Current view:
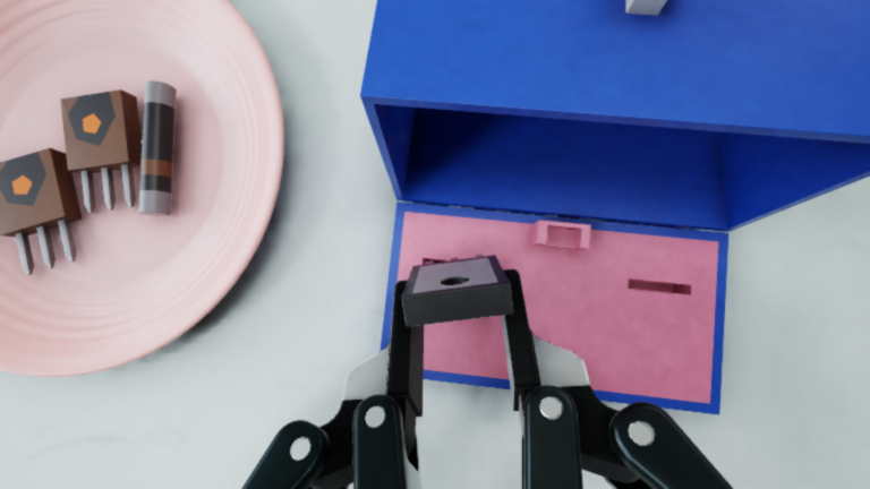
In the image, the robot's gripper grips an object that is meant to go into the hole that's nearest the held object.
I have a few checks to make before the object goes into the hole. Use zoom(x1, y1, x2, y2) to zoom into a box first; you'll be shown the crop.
zoom(390, 160, 550, 320)
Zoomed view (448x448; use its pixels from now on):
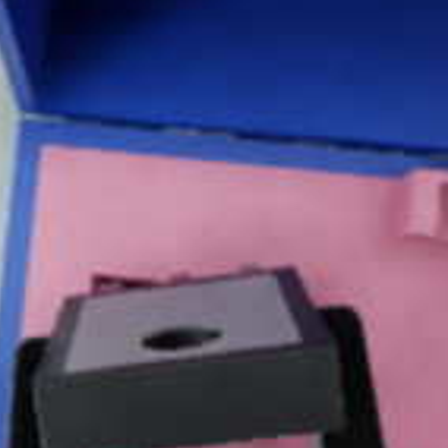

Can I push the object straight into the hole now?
No. Swing the object's rear end 16 degrees toward the top of the picture, pivoting on its bottom. Roll it 14 degrees clockwise, as seen from its rear end. Shift the object 1.2 mm to the left and 2.5 mm toward the bottom of the picture. Then slide it straight in.

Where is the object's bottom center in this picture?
(180, 277)

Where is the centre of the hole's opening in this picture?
(172, 294)

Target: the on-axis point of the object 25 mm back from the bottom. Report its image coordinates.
(183, 324)

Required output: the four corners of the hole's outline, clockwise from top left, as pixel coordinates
(91, 272), (257, 289), (254, 317), (88, 299)

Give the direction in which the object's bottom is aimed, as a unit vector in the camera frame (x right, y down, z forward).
[0.03, -0.20, 0.98]

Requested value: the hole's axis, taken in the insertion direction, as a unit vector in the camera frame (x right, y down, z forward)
[0.05, 0.08, 1.00]
